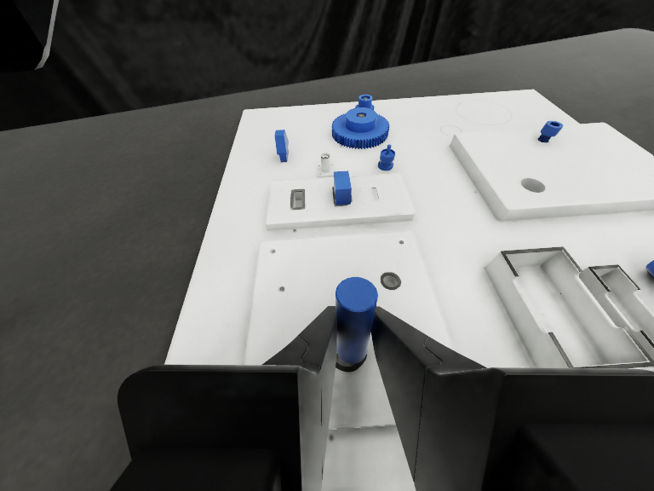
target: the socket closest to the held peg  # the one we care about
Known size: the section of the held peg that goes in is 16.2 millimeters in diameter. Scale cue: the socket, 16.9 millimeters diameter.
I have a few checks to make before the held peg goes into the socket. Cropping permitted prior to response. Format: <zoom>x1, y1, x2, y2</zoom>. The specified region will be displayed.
<zoom>280, 260, 400, 380</zoom>
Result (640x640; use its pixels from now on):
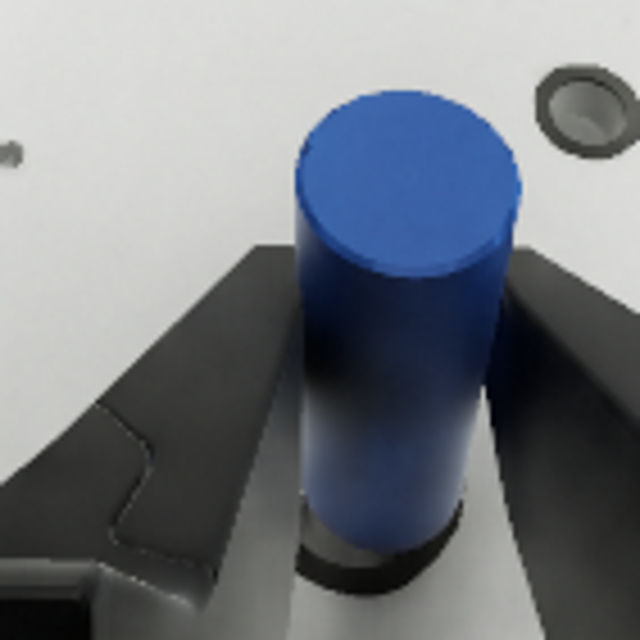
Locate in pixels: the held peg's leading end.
(380, 468)
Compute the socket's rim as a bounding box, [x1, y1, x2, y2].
[270, 384, 441, 566]
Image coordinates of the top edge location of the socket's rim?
(352, 384)
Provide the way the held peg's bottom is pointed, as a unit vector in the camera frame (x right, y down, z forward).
[0.04, 0.73, 0.68]
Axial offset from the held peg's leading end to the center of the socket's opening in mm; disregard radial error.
Unclear from nearly end-on: about 0 to 14 mm. A side view would settle it.
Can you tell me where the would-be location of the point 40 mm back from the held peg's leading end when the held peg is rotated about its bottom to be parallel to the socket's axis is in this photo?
(404, 348)
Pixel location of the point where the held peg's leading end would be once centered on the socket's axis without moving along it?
(356, 467)
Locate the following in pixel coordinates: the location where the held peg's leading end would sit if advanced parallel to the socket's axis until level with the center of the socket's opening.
(379, 473)
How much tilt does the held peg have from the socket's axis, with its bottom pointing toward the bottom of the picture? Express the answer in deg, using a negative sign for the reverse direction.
11.5
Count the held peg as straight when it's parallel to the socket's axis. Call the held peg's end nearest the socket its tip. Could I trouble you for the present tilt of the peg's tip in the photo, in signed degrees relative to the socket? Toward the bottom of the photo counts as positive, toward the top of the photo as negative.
+11.5°
